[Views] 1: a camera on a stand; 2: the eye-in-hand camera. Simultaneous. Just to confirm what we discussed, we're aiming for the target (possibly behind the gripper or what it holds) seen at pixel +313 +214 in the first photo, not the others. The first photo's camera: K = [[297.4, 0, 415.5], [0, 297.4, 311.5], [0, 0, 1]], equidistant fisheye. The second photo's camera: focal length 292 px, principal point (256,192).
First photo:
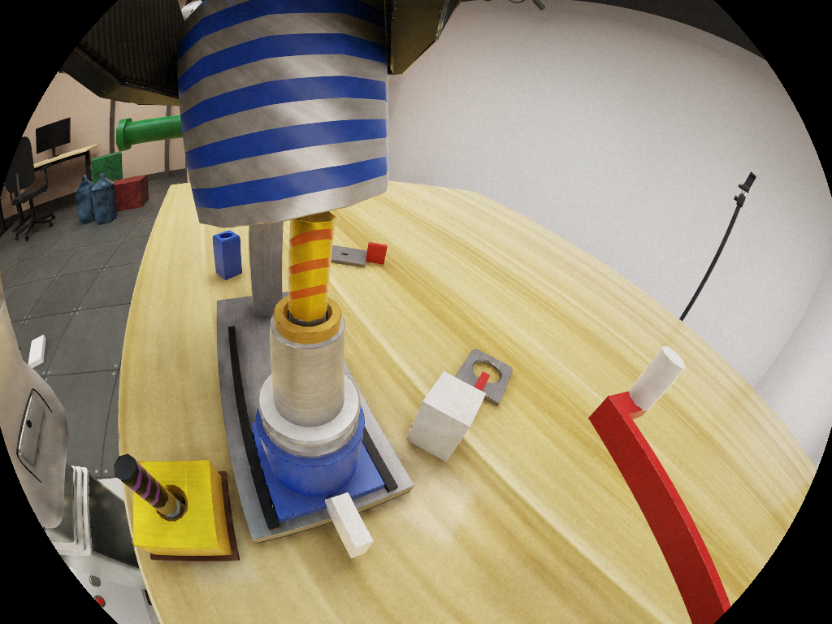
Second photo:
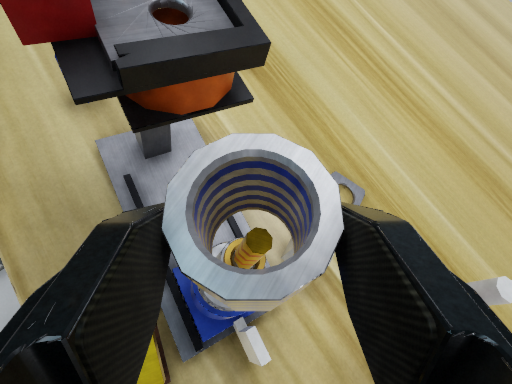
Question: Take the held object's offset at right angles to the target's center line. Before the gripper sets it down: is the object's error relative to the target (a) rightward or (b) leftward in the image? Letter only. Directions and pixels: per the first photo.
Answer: b

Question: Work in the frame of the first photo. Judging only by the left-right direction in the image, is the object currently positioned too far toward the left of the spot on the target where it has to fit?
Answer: Yes

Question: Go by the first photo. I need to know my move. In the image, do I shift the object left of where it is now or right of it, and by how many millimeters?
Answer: Right of it, 5.7 mm

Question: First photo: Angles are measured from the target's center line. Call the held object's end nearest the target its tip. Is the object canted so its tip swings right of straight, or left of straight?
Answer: Right

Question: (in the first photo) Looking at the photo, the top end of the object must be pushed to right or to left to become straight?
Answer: right

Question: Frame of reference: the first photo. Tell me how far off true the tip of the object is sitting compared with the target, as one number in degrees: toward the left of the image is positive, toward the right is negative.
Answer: -12°

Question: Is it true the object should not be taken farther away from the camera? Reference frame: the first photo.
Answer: No
